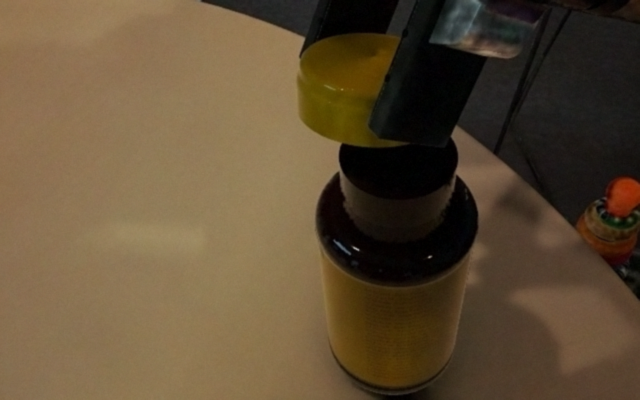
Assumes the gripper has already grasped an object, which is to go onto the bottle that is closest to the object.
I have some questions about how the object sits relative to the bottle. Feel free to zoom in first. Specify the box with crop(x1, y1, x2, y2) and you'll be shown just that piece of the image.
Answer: crop(240, 0, 540, 300)
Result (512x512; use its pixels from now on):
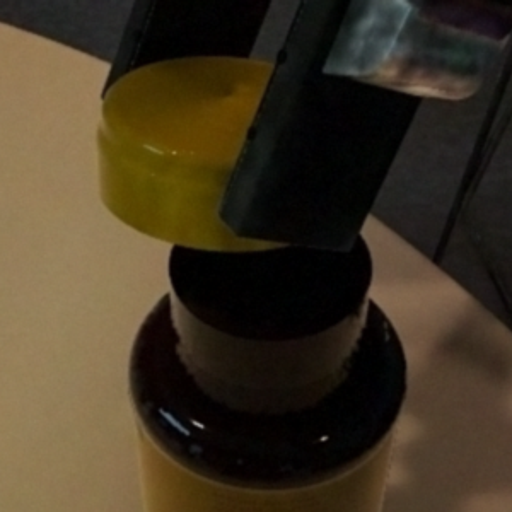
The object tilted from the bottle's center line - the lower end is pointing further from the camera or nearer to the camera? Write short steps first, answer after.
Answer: Lower end at (219, 185)
10 mm back along its center line: (224, 129)
If it were straight, that would be at (218, 137)
The difference has a component of 9.3 px further from the camera
At about 4.11 px/mm, that's 9.3 / 4.11 = 2.3 mm
Its top leans asin(2.3 / 10) = 13° that way, so its lower end points nearer to the camera
Answer: Nearer
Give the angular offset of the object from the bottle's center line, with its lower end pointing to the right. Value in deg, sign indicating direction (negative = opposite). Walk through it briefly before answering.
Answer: Lower end at (219, 185)
10 mm back along its center line: (224, 129)
If it were straight, that would be at (218, 137)
The difference has a component of 5.9 px to the right
At about 6.41 px/mm, that's 5.9 / 6.41 = 0.9 mm
Its top leans asin(0.9 / 10) = 5° that way, so its lower end points to the left
Answer: -5
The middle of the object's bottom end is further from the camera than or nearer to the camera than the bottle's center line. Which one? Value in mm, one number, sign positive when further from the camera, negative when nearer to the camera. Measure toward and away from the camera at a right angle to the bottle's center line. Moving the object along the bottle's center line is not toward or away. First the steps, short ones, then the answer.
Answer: Lower end at (219, 185), bottle at (269, 263)
Gap along the axis ≈ 7.9 mm
Pushed straight on, it lands at (220, 221)
Its miss has a component of 41.9 px further from the camera
Scale that way ≈ 4.28 px/mm
Offset = 41.9 / 4.28 = 9.8 mm
Answer: 9.8
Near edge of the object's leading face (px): (219, 251)
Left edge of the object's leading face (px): (97, 176)
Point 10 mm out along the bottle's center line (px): (271, 217)
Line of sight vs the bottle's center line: 44°
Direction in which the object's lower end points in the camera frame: [-0.04, 0.80, 0.60]
